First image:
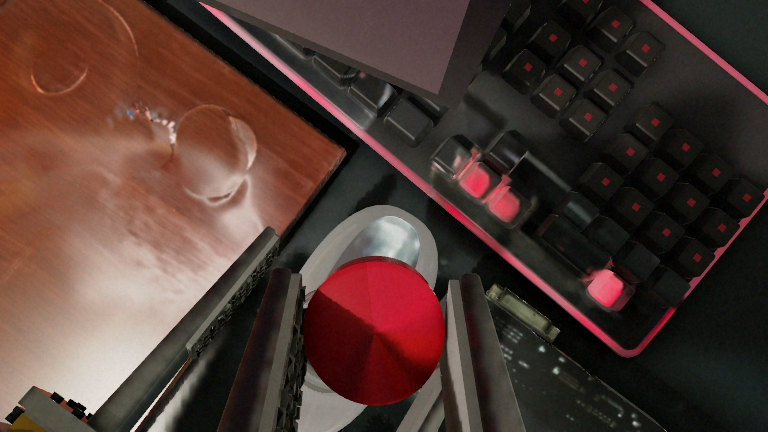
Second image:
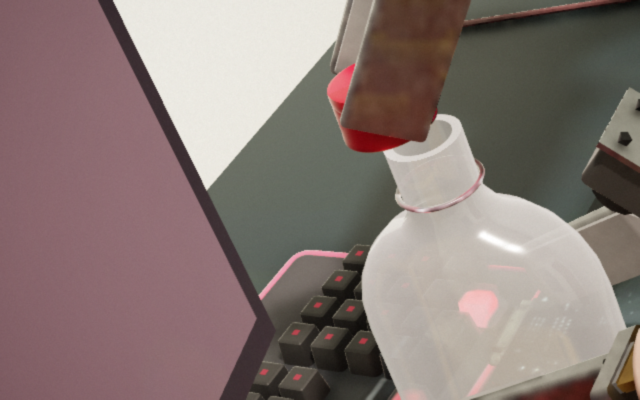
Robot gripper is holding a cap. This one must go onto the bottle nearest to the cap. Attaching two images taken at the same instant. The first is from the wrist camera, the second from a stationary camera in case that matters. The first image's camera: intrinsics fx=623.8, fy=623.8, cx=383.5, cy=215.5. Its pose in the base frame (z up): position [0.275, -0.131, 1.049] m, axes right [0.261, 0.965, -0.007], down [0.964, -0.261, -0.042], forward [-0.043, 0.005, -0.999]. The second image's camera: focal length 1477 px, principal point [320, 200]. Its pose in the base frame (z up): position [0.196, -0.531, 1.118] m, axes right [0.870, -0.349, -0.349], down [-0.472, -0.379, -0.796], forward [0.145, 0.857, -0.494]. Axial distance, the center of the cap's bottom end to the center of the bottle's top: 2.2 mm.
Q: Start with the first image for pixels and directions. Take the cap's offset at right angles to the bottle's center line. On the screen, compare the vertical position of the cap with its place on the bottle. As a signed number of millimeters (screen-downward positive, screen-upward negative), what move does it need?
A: +7.7 mm
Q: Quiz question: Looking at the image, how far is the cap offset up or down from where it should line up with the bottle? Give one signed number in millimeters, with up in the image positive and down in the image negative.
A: +7.7 mm
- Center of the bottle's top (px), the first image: [328, 352]
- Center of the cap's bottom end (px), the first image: [375, 321]
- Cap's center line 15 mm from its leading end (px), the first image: [374, 331]
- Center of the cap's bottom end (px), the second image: [390, 124]
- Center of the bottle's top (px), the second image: [422, 137]
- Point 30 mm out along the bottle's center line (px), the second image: [389, 54]
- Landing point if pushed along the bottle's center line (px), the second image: [392, 130]
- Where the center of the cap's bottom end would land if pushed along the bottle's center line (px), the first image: [375, 319]
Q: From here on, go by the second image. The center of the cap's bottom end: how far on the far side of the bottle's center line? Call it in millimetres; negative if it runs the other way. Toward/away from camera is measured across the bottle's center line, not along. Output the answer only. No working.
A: 11.1
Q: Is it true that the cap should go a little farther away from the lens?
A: No
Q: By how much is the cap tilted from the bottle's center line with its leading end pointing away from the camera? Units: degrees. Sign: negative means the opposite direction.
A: -1
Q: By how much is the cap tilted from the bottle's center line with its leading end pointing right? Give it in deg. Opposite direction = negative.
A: -1
